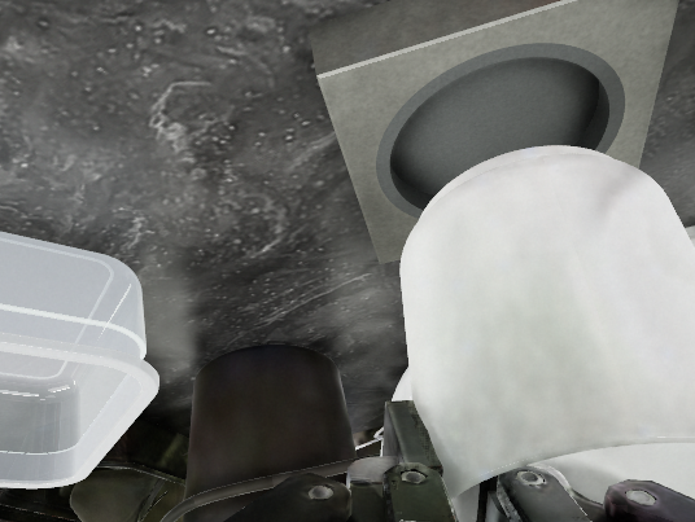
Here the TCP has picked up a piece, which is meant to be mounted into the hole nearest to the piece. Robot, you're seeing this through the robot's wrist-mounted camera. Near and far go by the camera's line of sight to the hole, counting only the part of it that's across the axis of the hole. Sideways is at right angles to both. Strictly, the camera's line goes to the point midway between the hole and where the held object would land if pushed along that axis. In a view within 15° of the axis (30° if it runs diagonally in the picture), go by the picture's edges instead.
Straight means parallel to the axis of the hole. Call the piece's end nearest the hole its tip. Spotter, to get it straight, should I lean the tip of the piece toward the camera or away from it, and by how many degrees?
Toward the camera, 9°

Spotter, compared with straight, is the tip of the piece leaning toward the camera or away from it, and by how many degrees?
Away from the camera, 9°

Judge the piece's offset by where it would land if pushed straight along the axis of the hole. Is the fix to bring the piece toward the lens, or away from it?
Away from the lens, 13.2 mm.

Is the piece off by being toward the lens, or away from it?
Toward the lens, 13.2 mm.

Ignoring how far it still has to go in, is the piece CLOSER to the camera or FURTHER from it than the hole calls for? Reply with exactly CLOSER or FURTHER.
CLOSER

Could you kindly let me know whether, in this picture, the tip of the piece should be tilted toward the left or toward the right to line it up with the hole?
The tip should be tilted toward the left.

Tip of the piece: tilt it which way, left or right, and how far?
2° to the left

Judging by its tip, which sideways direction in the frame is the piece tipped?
Right

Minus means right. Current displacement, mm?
0.7 mm

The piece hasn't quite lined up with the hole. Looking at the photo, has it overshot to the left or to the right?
It has overshot to the left.
